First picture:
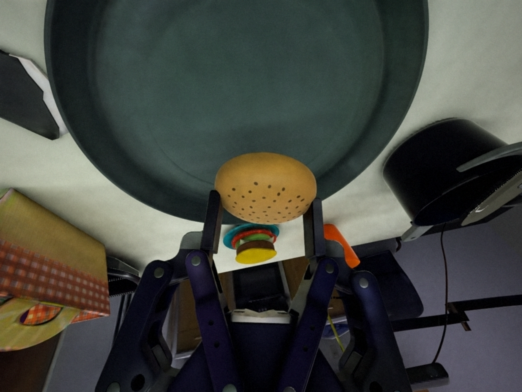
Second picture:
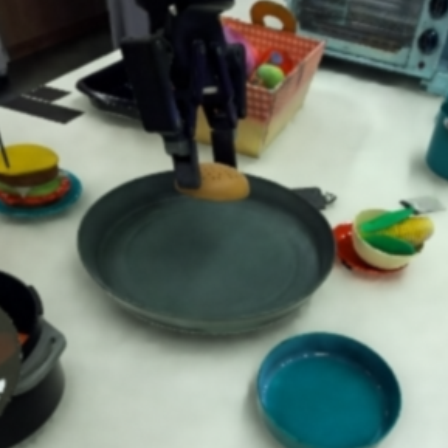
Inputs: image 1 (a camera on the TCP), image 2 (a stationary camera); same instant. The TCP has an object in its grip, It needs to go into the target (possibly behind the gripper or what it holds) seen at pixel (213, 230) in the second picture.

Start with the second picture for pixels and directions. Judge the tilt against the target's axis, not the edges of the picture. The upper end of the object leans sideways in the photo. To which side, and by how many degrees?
Right, 3.7°

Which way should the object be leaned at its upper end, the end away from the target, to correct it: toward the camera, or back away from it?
Toward the camera

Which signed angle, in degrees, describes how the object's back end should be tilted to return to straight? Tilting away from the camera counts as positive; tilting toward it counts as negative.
-14.5°

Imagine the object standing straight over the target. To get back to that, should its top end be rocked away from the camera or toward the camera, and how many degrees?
Toward the camera, 14.5 degrees.

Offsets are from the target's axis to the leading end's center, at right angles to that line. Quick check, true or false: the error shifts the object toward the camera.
False

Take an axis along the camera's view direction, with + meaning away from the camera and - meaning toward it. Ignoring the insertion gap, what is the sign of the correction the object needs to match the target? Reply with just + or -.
-

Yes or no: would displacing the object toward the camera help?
Yes
